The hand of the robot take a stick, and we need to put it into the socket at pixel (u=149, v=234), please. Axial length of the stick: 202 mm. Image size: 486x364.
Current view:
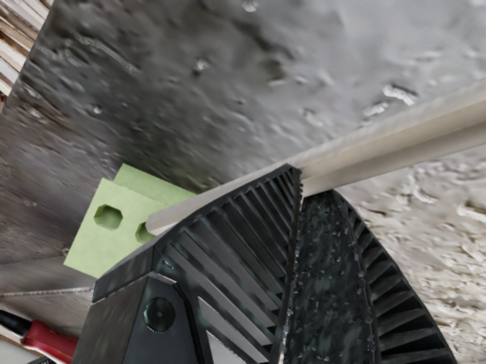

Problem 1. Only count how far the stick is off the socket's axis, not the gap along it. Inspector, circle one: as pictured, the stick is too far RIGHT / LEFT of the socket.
Right
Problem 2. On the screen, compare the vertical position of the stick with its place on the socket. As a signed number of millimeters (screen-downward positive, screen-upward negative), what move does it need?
+4.5 mm
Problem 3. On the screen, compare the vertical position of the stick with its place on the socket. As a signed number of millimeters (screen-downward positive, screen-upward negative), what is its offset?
-4.5 mm
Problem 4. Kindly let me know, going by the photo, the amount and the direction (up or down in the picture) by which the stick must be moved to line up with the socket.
Down, 4.5 mm
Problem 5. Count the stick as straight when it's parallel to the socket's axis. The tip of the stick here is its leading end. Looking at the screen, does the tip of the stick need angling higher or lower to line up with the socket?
Higher
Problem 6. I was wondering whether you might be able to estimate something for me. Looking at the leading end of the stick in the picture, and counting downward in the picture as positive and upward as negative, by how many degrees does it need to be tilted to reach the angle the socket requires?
-9°
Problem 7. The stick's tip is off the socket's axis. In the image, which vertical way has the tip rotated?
Down
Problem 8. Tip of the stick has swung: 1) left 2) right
1
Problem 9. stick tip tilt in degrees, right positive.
-24
